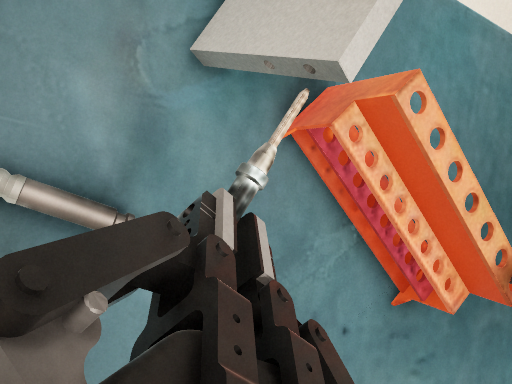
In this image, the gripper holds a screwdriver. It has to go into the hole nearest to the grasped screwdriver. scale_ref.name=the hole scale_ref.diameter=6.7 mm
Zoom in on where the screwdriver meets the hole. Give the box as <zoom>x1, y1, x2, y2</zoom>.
<zoom>250, 0, 370, 120</zoom>
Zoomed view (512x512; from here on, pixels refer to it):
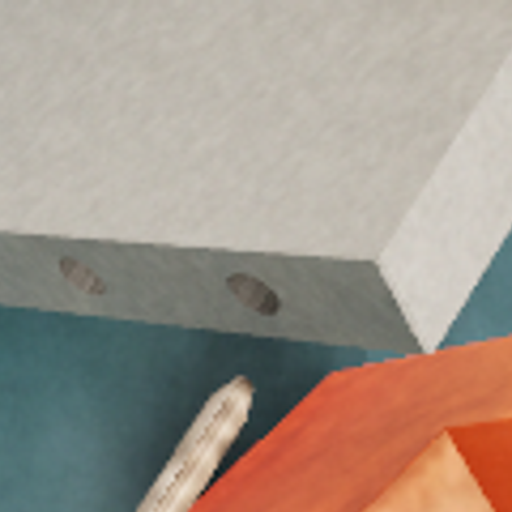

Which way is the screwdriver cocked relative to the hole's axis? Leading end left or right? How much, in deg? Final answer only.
0°

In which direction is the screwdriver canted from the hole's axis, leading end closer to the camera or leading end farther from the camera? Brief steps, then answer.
If it were straight, the screwdriver would be seen about 64° from end-on
It's seen about 58° from end-on
Its rear end leans 64 - 58 = 6° closer to the camera, so its leading end points farther from the camera
Final answer: Farther

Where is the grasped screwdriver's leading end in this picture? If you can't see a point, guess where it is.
(244, 383)

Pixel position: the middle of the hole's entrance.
(253, 294)

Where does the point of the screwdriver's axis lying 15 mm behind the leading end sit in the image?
(177, 487)

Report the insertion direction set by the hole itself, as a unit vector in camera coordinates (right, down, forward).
[0.53, -0.83, 0.18]

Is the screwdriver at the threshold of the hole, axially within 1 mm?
No

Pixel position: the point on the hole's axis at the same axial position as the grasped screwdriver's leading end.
(210, 361)

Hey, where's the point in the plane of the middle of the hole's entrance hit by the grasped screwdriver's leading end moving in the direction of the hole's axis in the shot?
(287, 315)

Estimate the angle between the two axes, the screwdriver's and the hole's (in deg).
7°
